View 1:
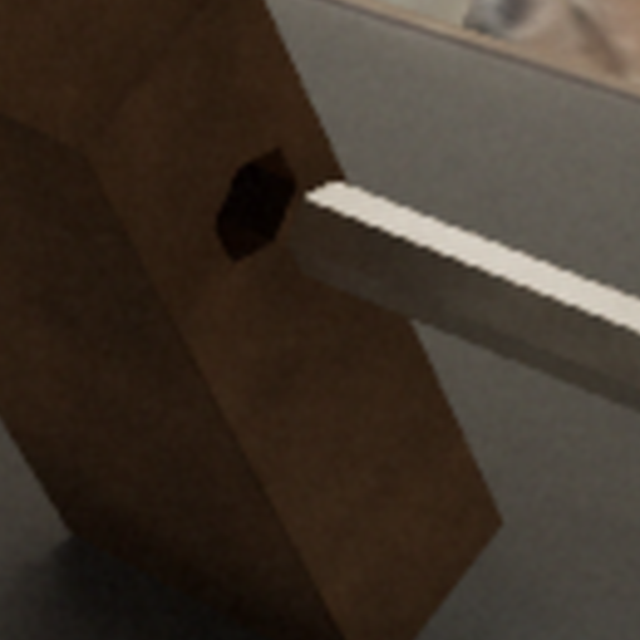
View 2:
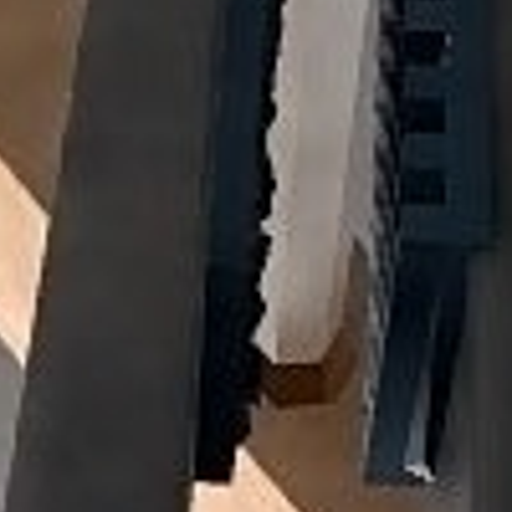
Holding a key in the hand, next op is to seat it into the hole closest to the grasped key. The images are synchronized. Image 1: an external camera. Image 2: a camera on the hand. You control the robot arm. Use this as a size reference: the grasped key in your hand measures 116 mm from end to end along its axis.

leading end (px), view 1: (320, 227)
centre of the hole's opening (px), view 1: (256, 205)
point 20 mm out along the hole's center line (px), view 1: (466, 304)
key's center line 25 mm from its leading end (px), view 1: (582, 335)
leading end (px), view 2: (293, 326)
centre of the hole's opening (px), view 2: (301, 362)
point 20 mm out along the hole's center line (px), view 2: (299, 218)
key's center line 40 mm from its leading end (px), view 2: (320, 35)
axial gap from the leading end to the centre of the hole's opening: 5.7 mm
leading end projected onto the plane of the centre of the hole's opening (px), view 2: (294, 365)
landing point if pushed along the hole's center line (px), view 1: (261, 199)
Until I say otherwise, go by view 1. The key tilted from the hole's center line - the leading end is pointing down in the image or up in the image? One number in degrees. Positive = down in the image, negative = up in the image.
2
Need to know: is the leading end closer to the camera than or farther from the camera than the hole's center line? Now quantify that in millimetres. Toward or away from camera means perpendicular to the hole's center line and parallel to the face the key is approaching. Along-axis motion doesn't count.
farther, 0.3 mm
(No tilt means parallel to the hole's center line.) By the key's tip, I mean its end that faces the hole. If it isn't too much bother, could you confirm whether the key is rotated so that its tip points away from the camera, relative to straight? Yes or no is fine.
Yes
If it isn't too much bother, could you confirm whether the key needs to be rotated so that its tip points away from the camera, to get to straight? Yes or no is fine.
No
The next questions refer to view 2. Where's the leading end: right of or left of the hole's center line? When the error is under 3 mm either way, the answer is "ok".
ok
